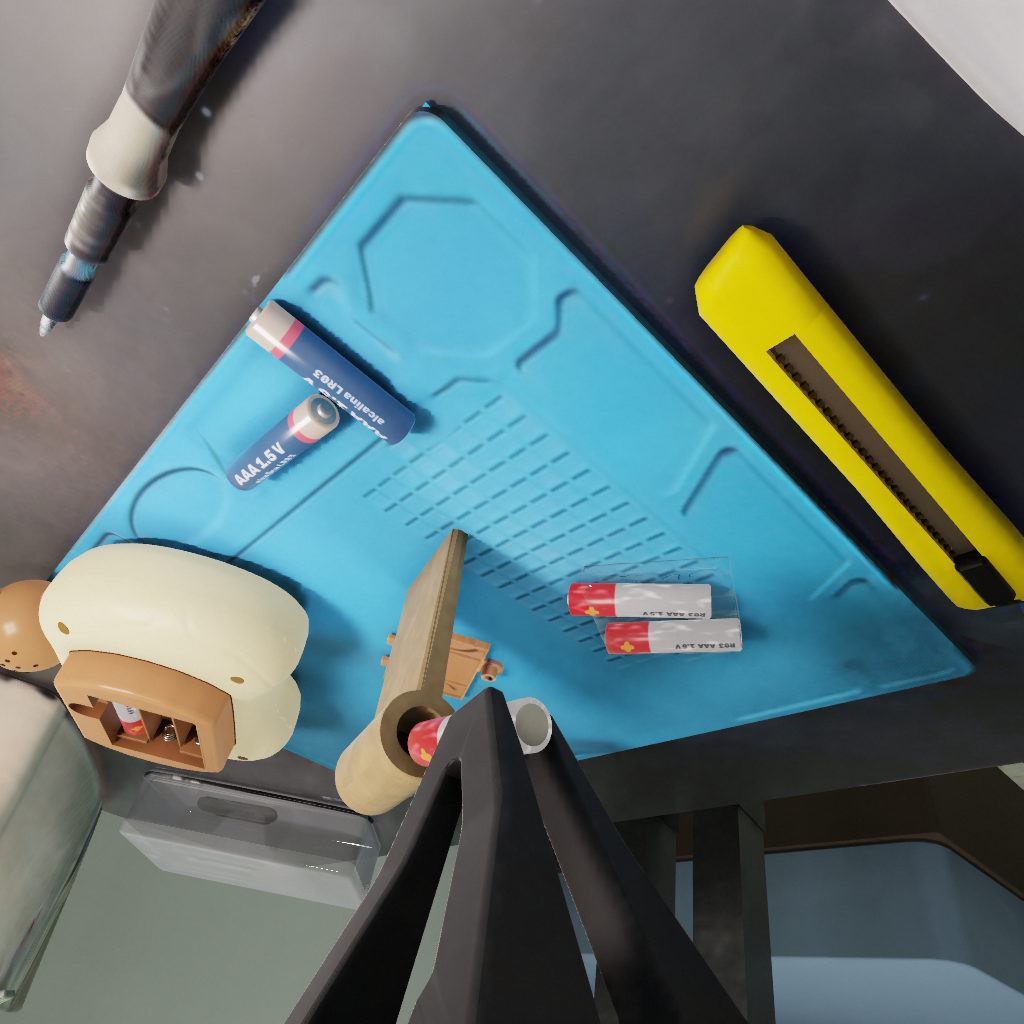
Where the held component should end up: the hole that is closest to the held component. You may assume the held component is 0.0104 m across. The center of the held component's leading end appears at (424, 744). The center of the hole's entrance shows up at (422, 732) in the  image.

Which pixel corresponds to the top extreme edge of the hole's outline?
(424, 706)
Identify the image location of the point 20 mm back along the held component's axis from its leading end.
(467, 736)
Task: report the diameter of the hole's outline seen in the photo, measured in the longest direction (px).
54
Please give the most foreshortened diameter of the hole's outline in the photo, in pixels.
50
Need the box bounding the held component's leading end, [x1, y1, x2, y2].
[405, 722, 442, 766]
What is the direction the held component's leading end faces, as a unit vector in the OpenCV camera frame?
[-0.57, 0.34, 0.75]
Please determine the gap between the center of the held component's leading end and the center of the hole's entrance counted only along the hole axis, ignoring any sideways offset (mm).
3.3
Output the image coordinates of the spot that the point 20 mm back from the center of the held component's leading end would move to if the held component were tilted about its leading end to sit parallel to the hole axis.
(455, 718)
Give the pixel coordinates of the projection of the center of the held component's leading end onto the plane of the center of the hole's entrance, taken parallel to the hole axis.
(419, 747)
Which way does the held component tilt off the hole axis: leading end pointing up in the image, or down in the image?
Up
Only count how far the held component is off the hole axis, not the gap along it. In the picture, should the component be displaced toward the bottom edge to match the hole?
No
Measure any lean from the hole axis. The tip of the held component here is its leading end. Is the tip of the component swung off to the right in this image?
No.
